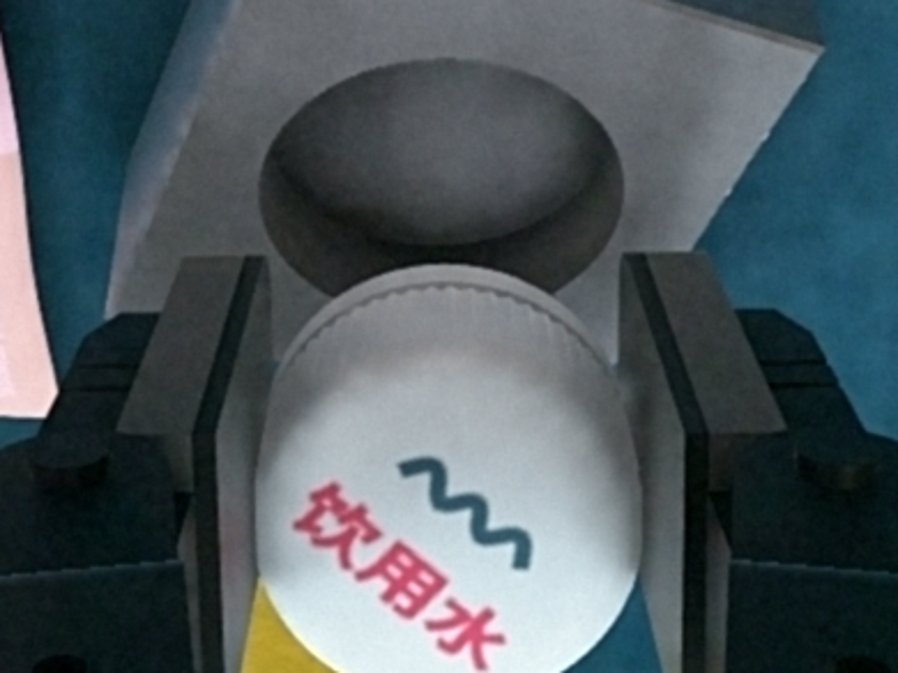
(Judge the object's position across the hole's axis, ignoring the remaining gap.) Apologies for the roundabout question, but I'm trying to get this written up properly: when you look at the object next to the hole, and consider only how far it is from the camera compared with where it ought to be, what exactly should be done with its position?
Move it closer to the camera
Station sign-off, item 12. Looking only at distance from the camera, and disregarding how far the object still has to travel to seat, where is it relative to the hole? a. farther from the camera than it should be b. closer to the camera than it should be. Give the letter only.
a
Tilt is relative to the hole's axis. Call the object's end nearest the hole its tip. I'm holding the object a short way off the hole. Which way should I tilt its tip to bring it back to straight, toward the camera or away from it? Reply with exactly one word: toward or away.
toward
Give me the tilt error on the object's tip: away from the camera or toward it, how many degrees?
Away from the camera, 26°
